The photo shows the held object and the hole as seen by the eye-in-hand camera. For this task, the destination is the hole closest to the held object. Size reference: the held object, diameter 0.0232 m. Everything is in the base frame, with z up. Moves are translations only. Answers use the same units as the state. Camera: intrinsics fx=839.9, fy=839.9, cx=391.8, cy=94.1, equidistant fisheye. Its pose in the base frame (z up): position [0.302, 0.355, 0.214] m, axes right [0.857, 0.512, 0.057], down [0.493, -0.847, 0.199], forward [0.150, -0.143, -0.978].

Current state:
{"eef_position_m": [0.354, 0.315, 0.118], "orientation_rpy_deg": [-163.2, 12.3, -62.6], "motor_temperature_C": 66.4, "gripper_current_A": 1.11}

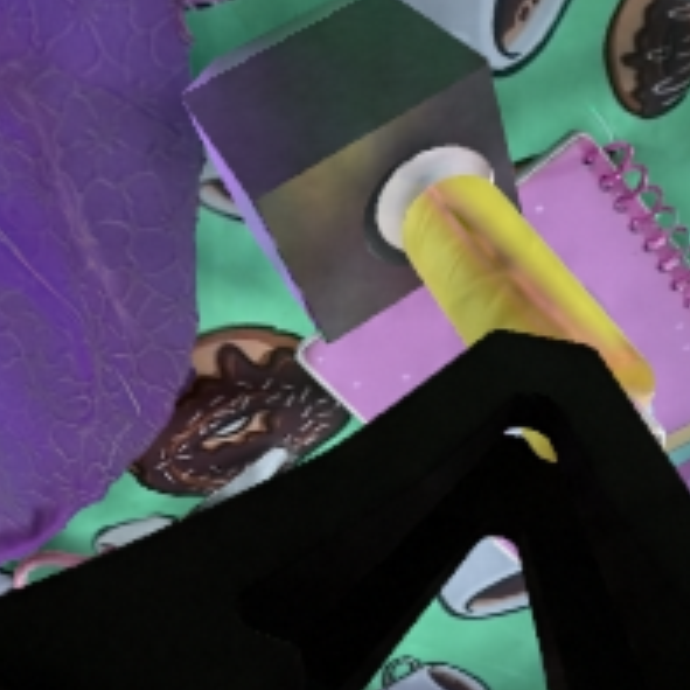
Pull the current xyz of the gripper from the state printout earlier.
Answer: [0.354, 0.315, 0.118]
